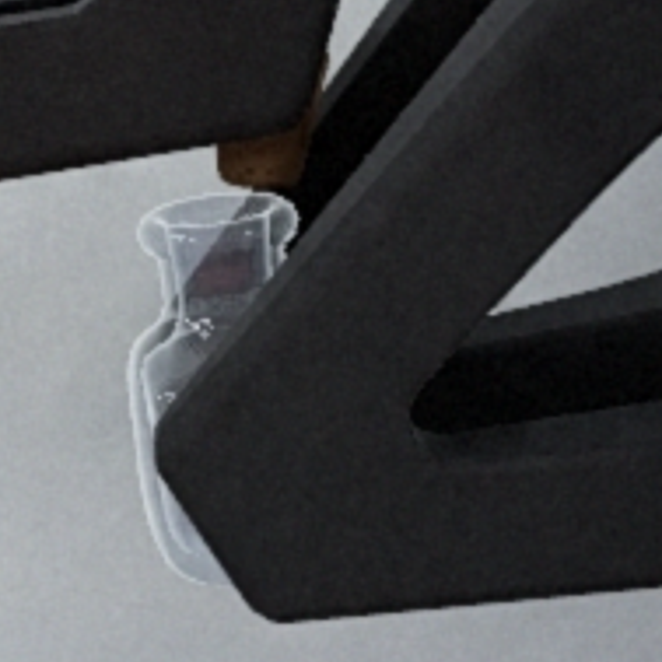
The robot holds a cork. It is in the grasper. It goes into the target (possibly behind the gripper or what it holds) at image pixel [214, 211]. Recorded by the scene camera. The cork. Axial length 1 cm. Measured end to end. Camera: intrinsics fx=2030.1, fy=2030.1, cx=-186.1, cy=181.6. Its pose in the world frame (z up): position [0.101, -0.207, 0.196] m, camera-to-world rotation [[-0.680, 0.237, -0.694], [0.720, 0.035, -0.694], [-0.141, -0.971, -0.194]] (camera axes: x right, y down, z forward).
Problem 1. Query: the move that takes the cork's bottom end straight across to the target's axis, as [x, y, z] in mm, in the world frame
[2.2, -2.1, 0.0]
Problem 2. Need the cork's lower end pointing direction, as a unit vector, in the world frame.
[0.25, -0.02, -0.97]
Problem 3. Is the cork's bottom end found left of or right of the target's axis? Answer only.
right
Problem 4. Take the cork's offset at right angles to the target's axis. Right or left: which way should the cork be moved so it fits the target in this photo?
left
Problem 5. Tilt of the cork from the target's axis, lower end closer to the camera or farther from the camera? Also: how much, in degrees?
closer, 11 degrees
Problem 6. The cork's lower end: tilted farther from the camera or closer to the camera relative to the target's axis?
closer
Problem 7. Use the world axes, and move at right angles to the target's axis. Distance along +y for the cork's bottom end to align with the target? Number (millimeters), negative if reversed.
-2.1
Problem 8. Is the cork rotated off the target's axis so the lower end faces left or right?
left
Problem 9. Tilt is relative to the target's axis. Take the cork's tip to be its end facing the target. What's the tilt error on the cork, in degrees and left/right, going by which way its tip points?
9° left
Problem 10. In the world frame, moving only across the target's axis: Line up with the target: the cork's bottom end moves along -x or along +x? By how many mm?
+x, 2.2 mm
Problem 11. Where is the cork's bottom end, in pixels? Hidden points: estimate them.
(258, 188)
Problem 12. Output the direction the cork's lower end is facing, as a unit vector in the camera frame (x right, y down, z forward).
[-0.05, 1.00, 0.03]
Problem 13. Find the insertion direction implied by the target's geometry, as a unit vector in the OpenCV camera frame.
[0.14, 0.97, 0.19]
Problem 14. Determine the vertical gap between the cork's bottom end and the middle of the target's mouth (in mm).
1.1 mm
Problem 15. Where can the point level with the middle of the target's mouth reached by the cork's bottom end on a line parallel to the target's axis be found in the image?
(259, 204)
